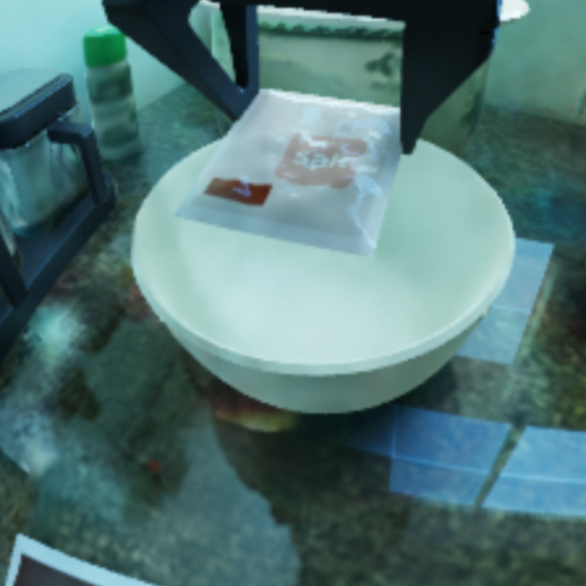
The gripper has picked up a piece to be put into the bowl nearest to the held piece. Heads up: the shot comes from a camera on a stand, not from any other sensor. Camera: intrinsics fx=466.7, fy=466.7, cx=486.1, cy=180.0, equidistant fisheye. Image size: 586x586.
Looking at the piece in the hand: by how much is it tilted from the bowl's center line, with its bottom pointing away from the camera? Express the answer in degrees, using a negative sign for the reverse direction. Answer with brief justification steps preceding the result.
If it were straight, the piece would be seen about 60° from end-on
It's seen about 49° from end-on
Its tail end leans 60 - 49 = 11° nearer to the camera, so its bottom points further from the camera
Answer: 11

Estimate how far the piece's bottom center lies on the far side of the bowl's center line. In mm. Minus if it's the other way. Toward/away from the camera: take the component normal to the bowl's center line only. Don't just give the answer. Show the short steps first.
Bottom at [303, 156], bowl at [321, 205]
Gap along the axis ≈ 33.8 mm
Pushed straight in, it lands at [306, 234]
Its miss has a component of 28.7 px nearer to the camera
Scale that way ≈ 1.55 px/mm
Offset = 28.7 / 1.55 = 18.5 mm
Answer: -18.5

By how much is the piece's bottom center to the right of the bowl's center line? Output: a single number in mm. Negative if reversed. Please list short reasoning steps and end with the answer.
Bottom at [303, 156], bowl at [321, 205]
Gap along the axis ≈ 33.8 mm
Pushed straight in, it lands at [306, 234]
Its miss has a component of 15.9 px to the left
Scale that way ≈ 2.5 px/mm
Offset = 15.9 / 2.5 = 6.4 mm
Answer: -6.4

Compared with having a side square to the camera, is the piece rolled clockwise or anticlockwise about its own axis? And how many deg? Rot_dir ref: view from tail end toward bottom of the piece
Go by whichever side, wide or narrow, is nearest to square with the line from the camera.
24 deg clockwise

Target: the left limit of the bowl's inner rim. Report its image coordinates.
[143, 209]

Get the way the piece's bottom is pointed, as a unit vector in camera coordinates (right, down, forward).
[-0.17, 0.72, 0.68]

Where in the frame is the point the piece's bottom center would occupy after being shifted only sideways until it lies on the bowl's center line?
[320, 131]
